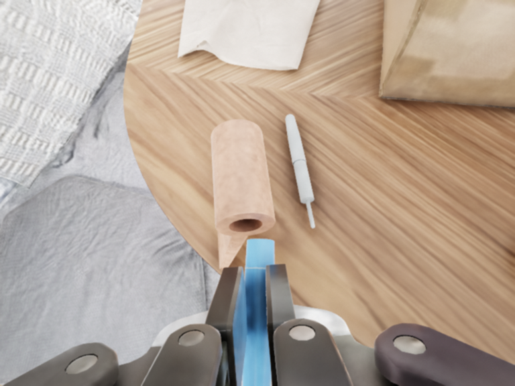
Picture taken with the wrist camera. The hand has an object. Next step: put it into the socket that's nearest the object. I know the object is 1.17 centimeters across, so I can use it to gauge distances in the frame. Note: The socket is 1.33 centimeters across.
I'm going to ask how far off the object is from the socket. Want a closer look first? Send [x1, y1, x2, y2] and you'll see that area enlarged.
[160, 176, 370, 386]
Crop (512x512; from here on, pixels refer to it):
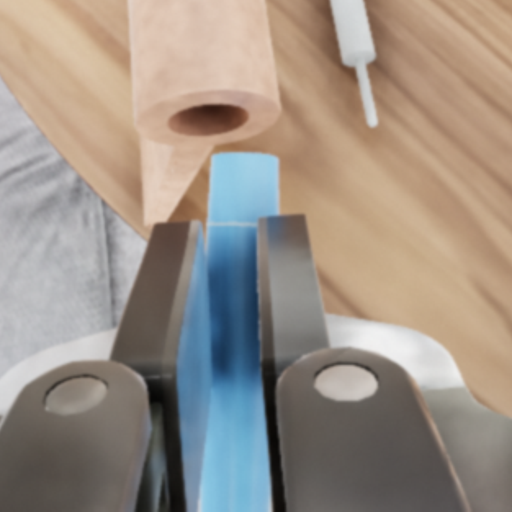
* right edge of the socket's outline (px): (249, 116)
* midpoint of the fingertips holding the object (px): (236, 285)
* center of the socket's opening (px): (208, 120)
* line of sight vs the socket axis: 68°
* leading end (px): (244, 156)

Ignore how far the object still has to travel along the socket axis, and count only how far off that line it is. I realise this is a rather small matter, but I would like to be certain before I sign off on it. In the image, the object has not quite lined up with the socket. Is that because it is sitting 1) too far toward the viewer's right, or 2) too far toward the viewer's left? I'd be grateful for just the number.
1
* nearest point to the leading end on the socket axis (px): (212, 166)
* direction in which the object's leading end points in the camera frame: [0.03, -0.96, 0.28]
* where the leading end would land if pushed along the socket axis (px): (239, 110)

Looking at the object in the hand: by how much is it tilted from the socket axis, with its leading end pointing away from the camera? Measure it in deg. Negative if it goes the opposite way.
-12

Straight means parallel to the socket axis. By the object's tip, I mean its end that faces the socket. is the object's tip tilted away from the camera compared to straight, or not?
no
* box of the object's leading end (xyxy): [211, 152, 278, 160]

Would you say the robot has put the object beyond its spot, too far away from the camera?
No

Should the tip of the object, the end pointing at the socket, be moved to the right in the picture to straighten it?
No
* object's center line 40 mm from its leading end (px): (237, 445)
